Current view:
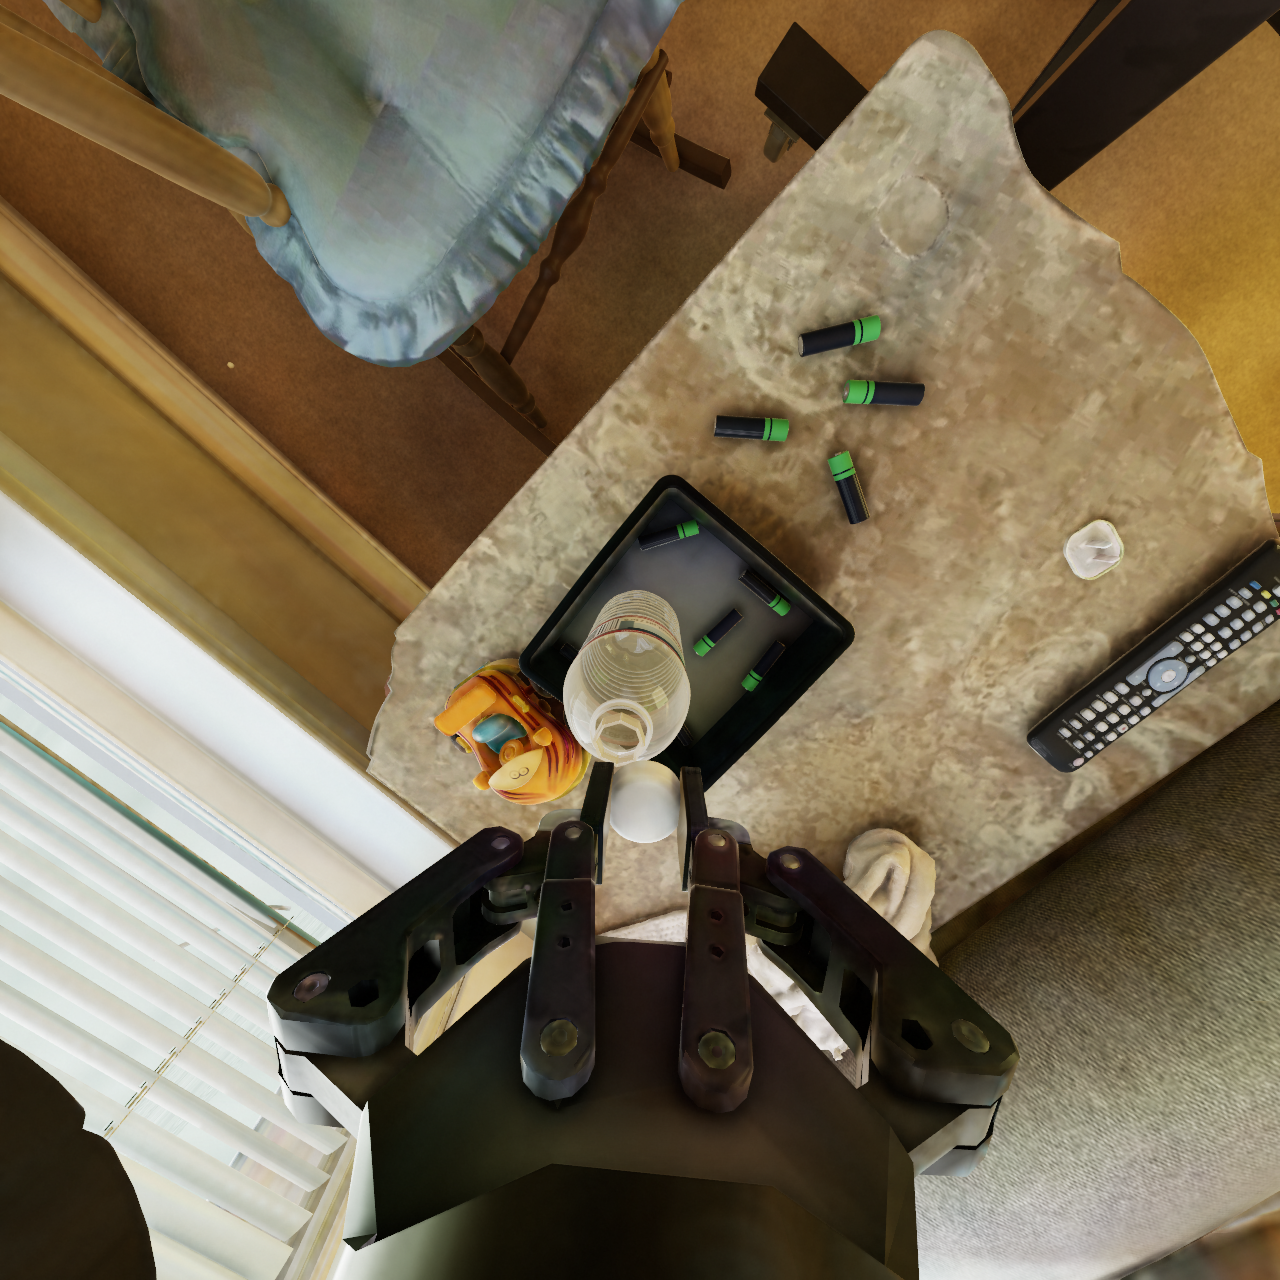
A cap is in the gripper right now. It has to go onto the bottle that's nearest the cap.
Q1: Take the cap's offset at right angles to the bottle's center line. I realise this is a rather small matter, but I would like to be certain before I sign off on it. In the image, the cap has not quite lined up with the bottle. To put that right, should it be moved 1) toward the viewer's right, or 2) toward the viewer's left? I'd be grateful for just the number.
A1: 2
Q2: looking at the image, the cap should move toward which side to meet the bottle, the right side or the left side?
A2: the left side
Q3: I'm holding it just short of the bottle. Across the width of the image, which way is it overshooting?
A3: To the right.
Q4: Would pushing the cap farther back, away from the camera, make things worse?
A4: Yes
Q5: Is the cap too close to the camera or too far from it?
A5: Too far
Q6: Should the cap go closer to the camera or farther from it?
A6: Closer
